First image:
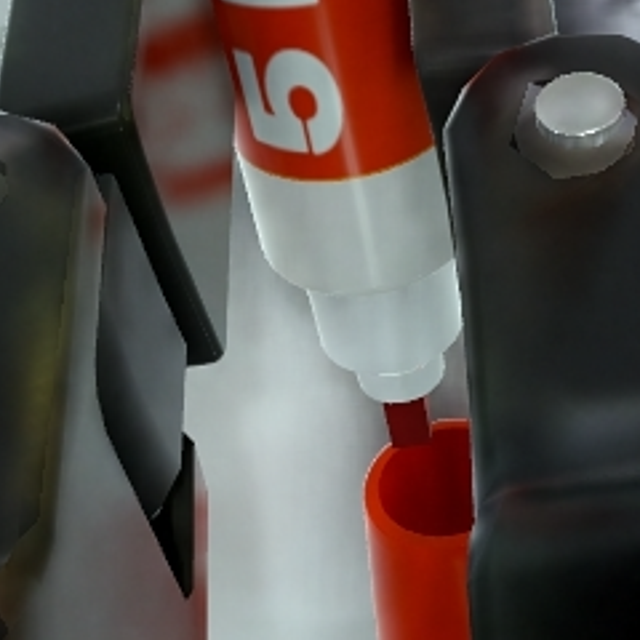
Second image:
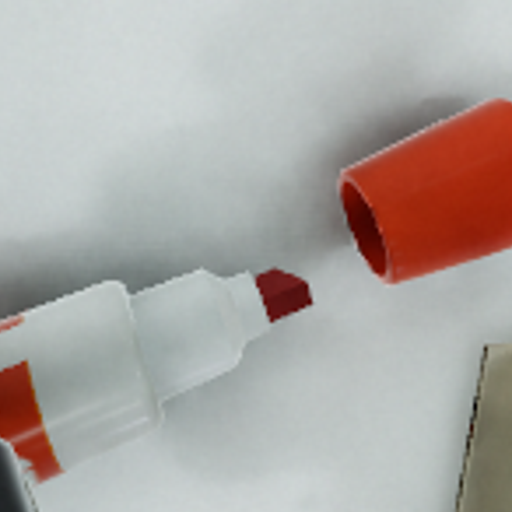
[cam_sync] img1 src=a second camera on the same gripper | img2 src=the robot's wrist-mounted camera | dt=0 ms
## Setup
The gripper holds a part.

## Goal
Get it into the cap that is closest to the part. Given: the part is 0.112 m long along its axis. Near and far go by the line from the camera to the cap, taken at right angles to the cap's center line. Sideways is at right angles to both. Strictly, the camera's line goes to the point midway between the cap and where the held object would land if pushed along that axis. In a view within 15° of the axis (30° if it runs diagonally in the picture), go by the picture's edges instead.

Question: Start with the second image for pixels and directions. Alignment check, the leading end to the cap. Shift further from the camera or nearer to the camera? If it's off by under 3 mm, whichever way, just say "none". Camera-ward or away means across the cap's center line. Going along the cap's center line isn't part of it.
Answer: none

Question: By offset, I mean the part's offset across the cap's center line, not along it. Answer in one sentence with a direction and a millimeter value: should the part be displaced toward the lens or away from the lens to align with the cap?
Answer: It should be displaced 2.2 mm away from the lens.

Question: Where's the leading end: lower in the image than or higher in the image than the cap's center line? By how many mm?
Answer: 3.6 mm lower

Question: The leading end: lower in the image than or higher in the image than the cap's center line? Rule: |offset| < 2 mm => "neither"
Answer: lower

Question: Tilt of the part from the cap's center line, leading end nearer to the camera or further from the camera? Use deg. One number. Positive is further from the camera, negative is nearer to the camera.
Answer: -1

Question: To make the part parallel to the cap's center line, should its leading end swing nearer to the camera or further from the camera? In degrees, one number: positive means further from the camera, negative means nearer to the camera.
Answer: +1
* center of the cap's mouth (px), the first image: [448, 480]
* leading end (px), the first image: [412, 432]
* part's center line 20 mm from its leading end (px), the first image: [372, 237]
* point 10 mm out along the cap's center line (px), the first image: [432, 394]
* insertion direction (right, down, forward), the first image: [0.12, 0.85, 0.51]
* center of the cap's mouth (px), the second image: [363, 227]
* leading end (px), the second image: [305, 286]
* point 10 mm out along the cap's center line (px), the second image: [290, 257]
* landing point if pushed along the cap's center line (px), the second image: [380, 254]
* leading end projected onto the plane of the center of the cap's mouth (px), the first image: [429, 517]
